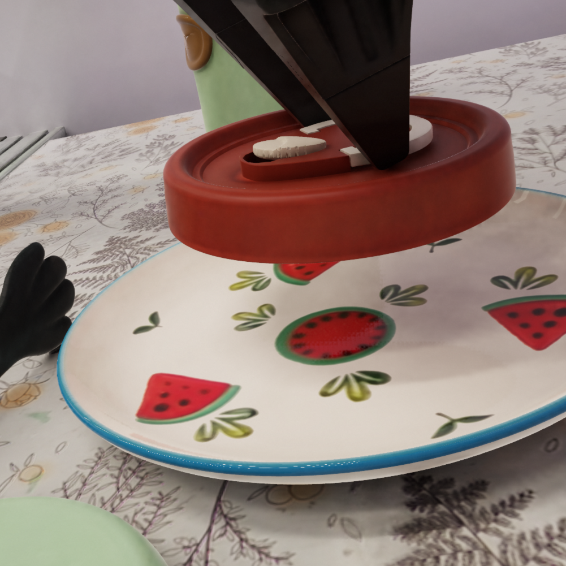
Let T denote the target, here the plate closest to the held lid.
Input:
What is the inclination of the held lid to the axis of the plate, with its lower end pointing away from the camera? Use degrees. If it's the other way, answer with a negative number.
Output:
1
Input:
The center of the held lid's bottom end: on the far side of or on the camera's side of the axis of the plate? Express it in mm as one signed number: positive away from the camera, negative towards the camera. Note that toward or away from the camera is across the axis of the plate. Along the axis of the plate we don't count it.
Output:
8.5
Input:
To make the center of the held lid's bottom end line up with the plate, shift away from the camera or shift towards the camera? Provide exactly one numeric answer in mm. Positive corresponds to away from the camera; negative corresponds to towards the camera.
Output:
-8.5
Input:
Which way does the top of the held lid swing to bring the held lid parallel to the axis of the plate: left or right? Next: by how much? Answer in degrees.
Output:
4° left
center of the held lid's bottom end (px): [335, 194]
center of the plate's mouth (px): [339, 285]
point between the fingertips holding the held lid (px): [352, 147]
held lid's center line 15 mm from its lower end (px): [330, 152]
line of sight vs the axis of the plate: 66°
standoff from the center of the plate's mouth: 30.6 mm
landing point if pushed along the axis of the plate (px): [349, 273]
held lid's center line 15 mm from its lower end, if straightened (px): [327, 153]
